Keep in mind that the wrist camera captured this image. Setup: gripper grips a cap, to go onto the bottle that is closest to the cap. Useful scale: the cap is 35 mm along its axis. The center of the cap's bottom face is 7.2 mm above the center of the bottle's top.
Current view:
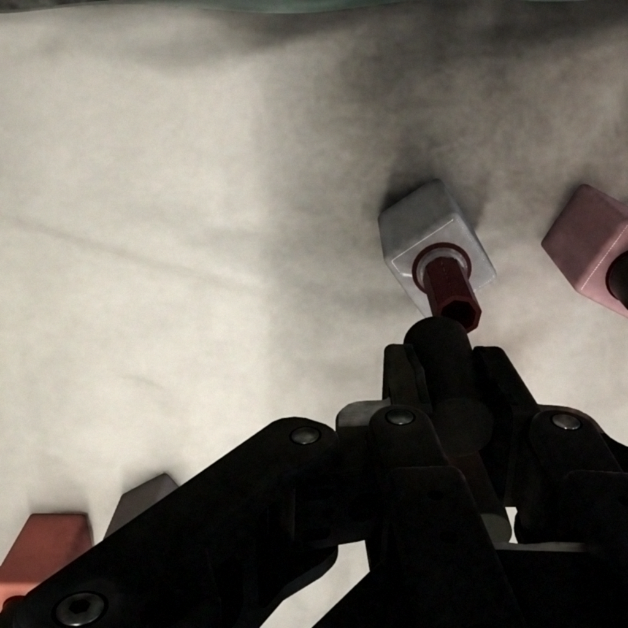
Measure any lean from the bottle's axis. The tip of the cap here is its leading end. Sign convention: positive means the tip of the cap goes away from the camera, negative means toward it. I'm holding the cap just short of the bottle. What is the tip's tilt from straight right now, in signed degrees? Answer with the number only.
-3.9
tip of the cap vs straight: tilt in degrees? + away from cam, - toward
-3.9°
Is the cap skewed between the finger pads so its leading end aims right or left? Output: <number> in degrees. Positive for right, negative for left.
0.1
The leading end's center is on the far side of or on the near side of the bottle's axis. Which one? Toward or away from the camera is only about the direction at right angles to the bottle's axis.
Far side
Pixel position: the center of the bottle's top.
[457, 316]
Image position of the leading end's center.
[435, 343]
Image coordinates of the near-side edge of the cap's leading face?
[426, 316]
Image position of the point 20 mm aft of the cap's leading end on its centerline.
[446, 388]
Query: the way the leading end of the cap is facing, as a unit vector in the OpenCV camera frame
[0.02, -0.50, 0.87]
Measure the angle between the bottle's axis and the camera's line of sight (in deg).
27.7
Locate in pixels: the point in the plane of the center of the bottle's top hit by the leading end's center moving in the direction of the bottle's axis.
[432, 330]
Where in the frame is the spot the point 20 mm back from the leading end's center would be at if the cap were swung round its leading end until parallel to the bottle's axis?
[446, 383]
